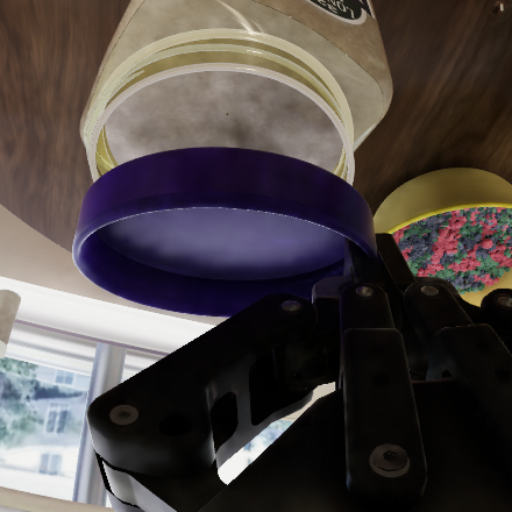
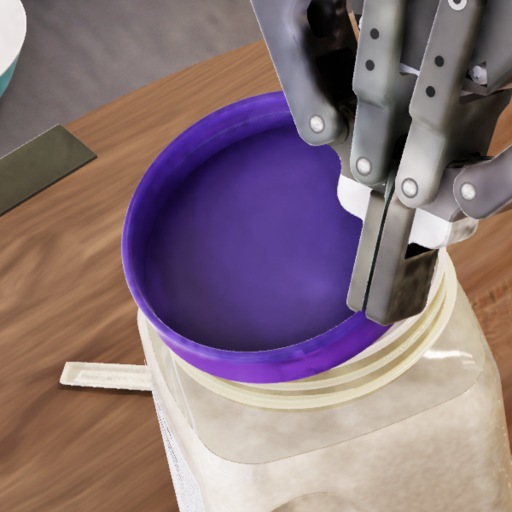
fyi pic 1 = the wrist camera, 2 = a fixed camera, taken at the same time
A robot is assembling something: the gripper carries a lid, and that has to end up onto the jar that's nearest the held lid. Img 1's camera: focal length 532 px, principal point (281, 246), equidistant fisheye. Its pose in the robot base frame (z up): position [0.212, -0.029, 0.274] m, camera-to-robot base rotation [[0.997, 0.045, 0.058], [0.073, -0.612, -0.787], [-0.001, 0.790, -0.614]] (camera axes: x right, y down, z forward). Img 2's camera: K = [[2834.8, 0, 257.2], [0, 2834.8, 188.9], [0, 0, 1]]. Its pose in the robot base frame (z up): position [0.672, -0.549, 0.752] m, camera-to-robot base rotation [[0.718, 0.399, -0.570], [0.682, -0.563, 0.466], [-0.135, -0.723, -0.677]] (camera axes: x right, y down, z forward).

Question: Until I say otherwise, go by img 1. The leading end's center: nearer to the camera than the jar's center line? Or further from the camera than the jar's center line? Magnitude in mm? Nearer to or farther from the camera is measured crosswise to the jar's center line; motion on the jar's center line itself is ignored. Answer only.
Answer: further, 7.6 mm

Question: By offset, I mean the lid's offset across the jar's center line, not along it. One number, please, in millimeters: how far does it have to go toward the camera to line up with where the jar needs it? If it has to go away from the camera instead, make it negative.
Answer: +7.6 mm

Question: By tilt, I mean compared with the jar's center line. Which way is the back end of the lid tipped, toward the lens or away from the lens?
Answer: Away from the lens

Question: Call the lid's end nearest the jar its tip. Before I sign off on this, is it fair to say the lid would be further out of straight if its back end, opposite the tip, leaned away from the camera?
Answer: Yes

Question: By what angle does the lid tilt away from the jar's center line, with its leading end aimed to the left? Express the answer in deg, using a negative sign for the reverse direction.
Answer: +2

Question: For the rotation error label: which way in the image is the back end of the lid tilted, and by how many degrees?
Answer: Right, 2°
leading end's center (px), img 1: (227, 226)
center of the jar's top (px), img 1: (219, 177)
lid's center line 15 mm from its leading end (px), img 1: (225, 270)
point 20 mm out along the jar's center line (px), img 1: (214, 224)
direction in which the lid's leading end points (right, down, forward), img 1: [0.00, -0.92, 0.40]
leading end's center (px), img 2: (286, 250)
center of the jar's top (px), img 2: (300, 262)
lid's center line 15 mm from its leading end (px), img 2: (271, 223)
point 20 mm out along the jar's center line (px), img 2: (292, 215)
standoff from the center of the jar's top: 13.8 mm
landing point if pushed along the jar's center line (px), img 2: (291, 282)
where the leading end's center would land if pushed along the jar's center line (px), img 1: (230, 195)

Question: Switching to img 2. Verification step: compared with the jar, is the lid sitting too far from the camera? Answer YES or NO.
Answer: NO

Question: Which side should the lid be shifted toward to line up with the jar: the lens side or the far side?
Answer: the far side

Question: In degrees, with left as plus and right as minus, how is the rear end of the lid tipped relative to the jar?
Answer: +10°

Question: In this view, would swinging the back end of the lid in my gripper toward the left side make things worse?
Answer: Yes
